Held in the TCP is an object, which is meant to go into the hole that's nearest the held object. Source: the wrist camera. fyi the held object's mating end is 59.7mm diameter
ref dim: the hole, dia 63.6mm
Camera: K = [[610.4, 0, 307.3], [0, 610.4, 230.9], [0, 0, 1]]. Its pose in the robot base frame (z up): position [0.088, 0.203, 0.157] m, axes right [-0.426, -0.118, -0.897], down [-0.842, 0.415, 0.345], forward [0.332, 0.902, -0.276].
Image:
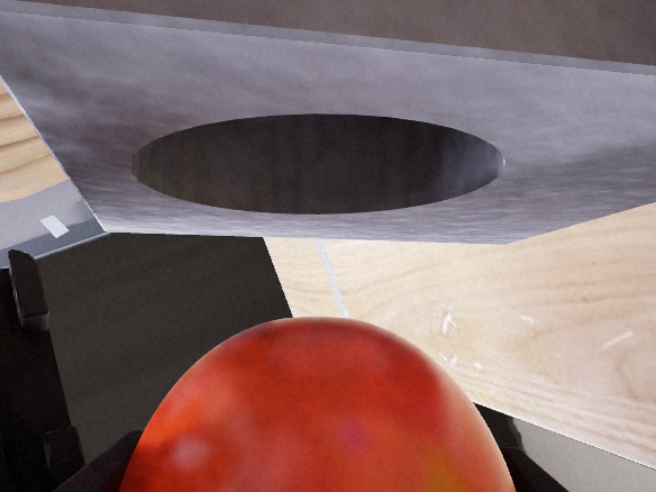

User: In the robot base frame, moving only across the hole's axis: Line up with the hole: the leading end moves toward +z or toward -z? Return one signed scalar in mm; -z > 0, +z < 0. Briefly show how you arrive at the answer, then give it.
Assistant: Move to the right ≈ 0.0 mm, along [-0.43, -0.13, -0.89]
Move further from the camera ≈ 8.8 mm, along [0.18, 0.96, -0.23]
z: 0.0 × -0.89 + 8.8 × -0.23 = -2.0 mm
Answer: 2.0

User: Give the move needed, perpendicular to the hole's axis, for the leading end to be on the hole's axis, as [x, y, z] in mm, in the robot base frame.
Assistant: [1.5, 8.4, -2.0]

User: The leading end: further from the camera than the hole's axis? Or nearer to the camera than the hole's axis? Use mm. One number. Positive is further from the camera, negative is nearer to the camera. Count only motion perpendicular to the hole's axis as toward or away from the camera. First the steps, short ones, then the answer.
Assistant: Leading end at x=316, y=316, hole at x=316, y=178
Gap along the axis ≈ 24.3 mm
Pushed straight in, it lands at x=316, y=164
Its miss has a component of 13.8 px nearer to the camera
Scale that way ≈ 1.57 px/mm
Offset = 13.8 / 1.57 = 8.8 mm
Answer: -8.8

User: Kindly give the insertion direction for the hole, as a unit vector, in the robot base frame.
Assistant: [0.89, -0.26, -0.39]

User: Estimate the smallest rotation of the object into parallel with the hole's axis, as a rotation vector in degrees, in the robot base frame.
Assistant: [0, 0, 0]

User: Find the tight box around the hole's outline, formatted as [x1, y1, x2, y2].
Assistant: [129, 113, 504, 214]

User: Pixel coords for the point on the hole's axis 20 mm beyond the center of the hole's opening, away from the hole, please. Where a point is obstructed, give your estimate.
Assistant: x=316, y=292

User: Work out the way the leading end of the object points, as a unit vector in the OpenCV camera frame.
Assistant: [0.00, -0.98, 0.17]

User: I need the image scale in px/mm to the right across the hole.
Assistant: 5.7

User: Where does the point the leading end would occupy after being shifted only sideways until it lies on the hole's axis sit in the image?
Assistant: x=316, y=317

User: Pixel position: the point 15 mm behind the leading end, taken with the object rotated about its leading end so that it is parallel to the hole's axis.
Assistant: x=316, y=415

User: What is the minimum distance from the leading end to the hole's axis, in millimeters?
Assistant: 8.8 mm
